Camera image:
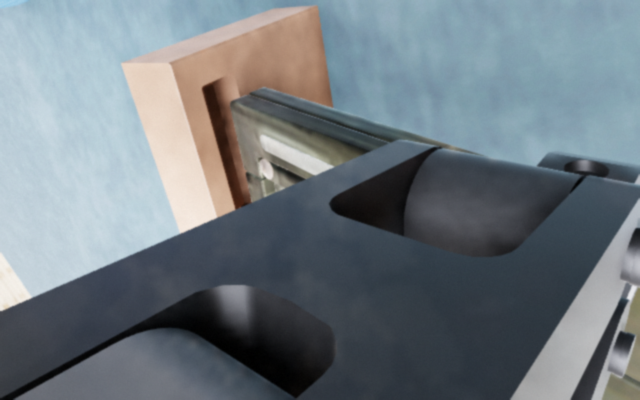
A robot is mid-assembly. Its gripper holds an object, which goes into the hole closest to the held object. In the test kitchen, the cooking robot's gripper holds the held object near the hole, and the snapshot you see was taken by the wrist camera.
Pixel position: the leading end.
[260, 162]

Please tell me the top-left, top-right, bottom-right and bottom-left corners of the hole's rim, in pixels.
[201, 86], [233, 71], [266, 207], [240, 228]

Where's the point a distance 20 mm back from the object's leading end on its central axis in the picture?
[292, 178]

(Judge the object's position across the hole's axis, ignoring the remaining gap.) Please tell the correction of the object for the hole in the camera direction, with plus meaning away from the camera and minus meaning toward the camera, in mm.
-7.7 mm

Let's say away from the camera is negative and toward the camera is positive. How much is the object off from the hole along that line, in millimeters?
-7.7 mm

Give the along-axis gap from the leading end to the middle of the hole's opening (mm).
5.3 mm

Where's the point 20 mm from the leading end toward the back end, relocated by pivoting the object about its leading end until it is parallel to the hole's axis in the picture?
[303, 168]

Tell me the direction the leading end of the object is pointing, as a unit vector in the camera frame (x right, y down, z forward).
[-0.64, -0.33, 0.69]

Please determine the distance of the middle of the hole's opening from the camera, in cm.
18.8 cm

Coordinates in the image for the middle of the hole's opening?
[237, 153]

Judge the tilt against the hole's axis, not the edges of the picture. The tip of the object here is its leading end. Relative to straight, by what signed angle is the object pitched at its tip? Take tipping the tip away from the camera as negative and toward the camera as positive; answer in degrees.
-13.1°

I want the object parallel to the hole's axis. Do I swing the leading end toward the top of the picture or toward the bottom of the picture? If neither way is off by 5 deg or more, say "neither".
down

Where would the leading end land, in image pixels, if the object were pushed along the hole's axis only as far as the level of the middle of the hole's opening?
[250, 161]
